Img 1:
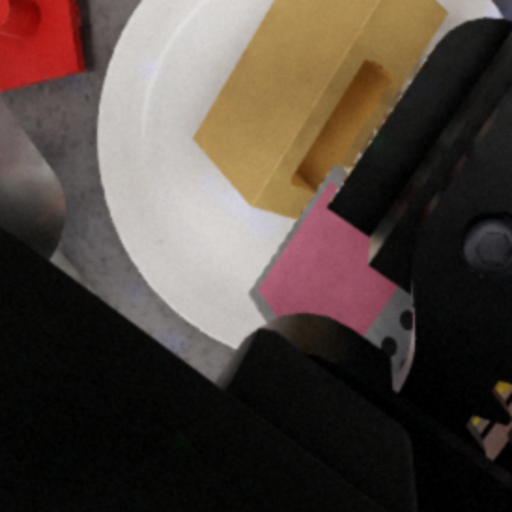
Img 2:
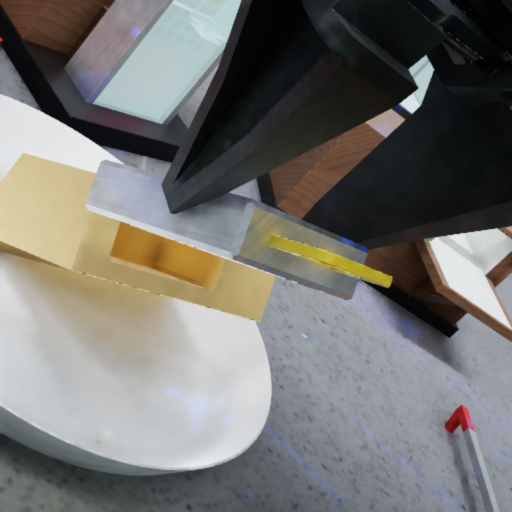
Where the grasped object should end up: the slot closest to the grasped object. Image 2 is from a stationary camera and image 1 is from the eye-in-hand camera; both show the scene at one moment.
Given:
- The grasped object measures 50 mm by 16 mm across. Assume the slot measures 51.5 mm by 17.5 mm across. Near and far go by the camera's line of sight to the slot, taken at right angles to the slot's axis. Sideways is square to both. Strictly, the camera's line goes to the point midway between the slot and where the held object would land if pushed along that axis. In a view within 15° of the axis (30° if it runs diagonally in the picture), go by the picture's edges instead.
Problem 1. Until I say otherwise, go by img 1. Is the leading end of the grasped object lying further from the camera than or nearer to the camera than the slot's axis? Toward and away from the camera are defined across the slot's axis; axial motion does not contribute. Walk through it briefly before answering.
Img 1: leading end at (304, 233), slot at (342, 128)
Img 2: leading end at (152, 206), slot at (171, 253)
Let g be the gap along the axis, d the offset away from img 1's camera, and s the offset downward in img 1
s ≈ 34.4 mm
In img 1 it looks 9.8 mm out along the axis: 0.73 g + 0.68 d - 0.08 s = 9.8
In img 2 it looks -12.1 mm across the axis (down is positive): 0.98 d - 0.21 s = -12.1
Solving: g = 21.8 mm, d = -5.0 mm
So: nearer
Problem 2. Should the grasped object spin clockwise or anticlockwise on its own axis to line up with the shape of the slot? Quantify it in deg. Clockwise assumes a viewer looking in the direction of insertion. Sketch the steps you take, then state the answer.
Across its leading end, its midline runs from (261, 296) to (347, 167)
Matched to the slot, that would run from (262, 296) to (347, 167)
So it's rolled about 1° clockwise
So: anticlockwise, 1 degree
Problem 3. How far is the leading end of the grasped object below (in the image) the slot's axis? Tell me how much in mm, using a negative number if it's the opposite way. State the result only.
34.4
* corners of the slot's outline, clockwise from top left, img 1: (367, 56), (395, 75), (320, 194), (288, 183)
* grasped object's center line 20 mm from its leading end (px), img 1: (341, 274)
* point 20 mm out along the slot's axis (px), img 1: (378, 155)
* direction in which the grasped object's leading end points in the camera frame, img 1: [-0.53, -0.45, 0.72]
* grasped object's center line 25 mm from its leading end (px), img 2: (201, 221)
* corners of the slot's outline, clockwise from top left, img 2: (124, 211), (229, 247), (214, 291), (107, 260)
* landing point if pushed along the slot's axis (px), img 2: (112, 194)
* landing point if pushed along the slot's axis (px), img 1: (270, 196)
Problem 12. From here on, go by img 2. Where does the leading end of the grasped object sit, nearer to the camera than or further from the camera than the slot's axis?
nearer
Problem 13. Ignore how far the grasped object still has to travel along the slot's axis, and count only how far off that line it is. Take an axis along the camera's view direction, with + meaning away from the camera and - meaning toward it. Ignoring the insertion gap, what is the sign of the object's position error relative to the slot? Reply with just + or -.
-
